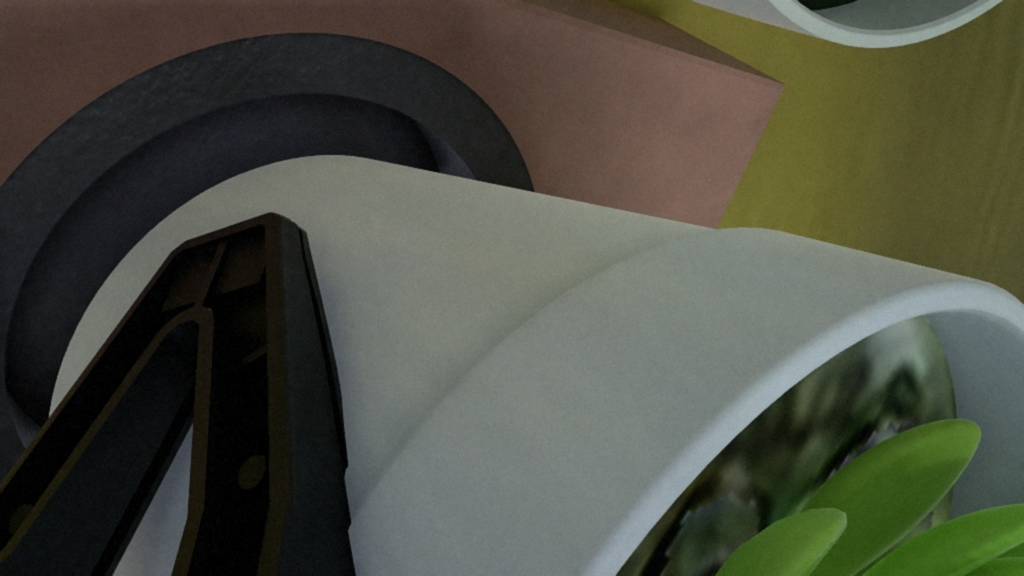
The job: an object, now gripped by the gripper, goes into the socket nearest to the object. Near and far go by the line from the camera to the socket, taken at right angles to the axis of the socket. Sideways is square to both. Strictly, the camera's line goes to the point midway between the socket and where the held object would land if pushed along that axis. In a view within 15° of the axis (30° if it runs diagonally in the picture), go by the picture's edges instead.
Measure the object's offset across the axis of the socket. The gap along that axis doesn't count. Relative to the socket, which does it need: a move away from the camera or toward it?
toward

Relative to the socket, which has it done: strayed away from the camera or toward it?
away

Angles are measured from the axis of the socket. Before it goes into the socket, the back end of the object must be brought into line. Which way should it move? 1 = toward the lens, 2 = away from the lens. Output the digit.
2

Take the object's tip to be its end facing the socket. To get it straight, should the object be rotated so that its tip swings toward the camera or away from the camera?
Toward the camera

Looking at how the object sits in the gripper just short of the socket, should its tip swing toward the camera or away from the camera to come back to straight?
Its tip should swing 3.2° toward the camera.

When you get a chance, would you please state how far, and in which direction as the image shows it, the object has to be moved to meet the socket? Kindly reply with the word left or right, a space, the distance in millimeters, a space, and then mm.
right 3.2 mm

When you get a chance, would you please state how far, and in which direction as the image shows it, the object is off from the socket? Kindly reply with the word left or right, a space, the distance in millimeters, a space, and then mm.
left 3.2 mm

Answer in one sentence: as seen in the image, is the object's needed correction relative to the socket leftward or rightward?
Its needed correction is rightward.

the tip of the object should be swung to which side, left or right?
right

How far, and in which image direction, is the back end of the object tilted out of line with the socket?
11.9° to the right

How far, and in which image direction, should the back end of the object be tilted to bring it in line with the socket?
11.9° to the left
